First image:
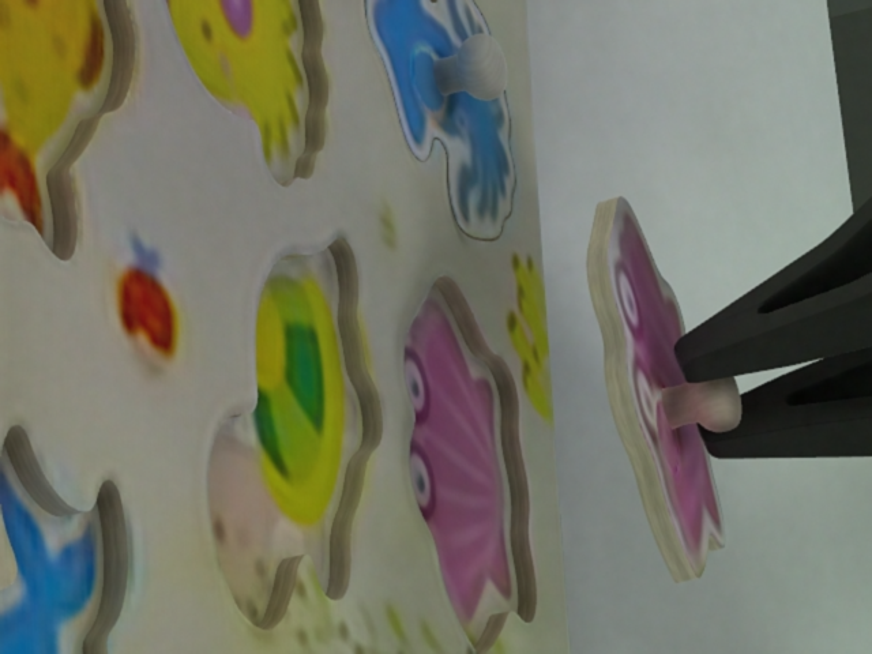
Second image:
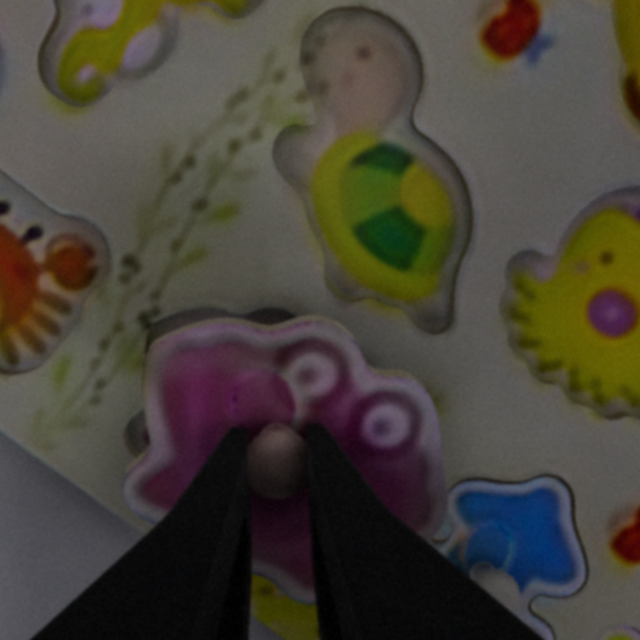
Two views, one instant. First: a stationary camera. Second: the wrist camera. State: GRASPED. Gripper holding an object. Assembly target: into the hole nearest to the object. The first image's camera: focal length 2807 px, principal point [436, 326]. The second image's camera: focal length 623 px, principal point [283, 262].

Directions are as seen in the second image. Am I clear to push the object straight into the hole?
Not yet. Swing the object's back end 5.3 degrees towards the camera, pivoting on its leading end. Shift the object 7.8 mm left and 5.9 mm away from the camera. Then push it straight in.
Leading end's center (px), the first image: [644, 394]
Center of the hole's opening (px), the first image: [469, 465]
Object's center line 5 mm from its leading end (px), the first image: [673, 386]
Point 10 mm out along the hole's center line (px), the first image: [522, 454]
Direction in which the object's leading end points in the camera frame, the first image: [-0.93, 0.25, 0.27]
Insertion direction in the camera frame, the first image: [-0.91, 0.20, 0.35]
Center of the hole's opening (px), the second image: [252, 413]
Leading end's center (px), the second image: [287, 448]
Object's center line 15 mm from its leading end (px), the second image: [291, 491]
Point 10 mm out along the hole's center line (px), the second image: [251, 428]
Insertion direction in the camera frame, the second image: [-0.02, -0.10, 0.99]
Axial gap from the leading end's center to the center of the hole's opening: 35.9 mm
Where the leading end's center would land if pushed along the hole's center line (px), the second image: [284, 391]
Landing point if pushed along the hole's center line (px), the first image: [446, 435]
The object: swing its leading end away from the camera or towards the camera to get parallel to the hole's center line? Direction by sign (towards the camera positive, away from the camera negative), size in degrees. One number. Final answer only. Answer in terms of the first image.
-4.7
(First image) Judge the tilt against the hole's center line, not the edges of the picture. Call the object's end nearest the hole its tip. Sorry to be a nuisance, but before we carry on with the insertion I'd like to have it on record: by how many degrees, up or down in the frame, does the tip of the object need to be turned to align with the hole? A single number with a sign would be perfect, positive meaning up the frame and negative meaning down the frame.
+2.5°
